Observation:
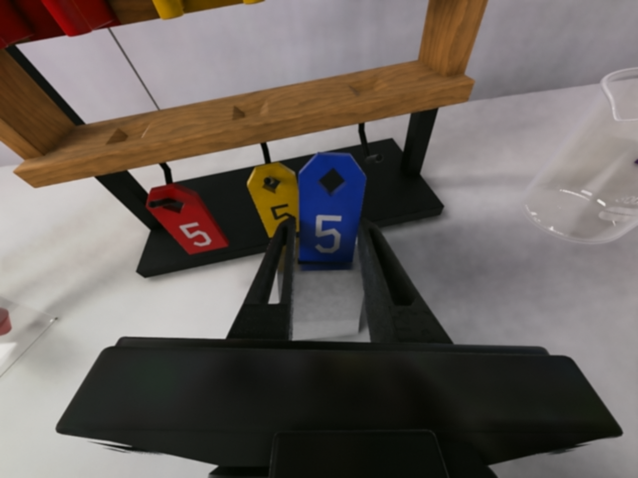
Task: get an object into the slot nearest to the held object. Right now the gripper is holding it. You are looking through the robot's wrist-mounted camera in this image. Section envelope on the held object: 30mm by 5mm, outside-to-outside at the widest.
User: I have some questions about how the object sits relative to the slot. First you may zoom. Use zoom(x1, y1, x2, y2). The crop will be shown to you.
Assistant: zoom(210, 130, 400, 320)
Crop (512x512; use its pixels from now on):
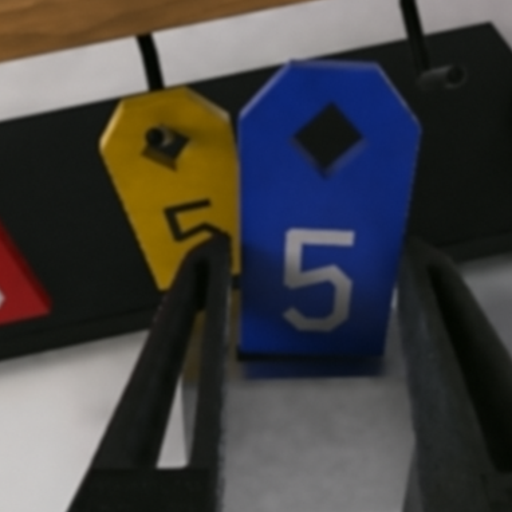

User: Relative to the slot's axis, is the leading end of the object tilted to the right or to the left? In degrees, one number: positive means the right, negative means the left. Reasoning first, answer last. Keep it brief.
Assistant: Leading end at (312, 347)
50 mm back along its center line: (330, 114)
If it were straight, that would be at (326, 107)
The difference has a component of 4.2 px to the right
At about 5.92 px/mm, that's 4.2 / 5.92 = 0.7 mm
Its rear end leans asin(0.7 / 50) = 1° that way, so its leading end points to the left
Answer: -1

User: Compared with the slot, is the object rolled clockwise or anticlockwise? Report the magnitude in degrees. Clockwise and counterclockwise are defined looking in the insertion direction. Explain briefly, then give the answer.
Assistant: Across its leading end, its midline runs from (241, 344) to (382, 350)
Matched to the slot, that would run from (240, 348) to (381, 346)
So it's rolled about 5° clockwise
Answer: Clockwise, 5°

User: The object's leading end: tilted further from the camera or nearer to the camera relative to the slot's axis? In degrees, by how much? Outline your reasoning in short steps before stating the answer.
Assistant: If it were straight, the object would be seen about 55° from end-on
It's seen about 51° from end-on
Its rear end leans 55 - 51 = 4° nearer to the camera, so its leading end points further from the camera
Answer: Further, 4°

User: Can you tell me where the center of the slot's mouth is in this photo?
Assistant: (309, 351)

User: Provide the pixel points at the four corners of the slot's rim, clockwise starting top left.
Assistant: (235, 344), (379, 342), (385, 359), (235, 362)

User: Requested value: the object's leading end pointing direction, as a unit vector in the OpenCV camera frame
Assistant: [-0.04, 0.83, 0.56]

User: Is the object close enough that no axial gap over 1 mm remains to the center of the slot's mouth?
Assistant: Yes

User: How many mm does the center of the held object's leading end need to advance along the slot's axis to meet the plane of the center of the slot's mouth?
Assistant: 0.8 mm

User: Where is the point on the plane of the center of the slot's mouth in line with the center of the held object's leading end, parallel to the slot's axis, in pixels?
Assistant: (311, 350)

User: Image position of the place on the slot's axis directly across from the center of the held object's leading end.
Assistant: (309, 348)

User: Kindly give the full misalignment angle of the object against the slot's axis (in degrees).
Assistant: 4°
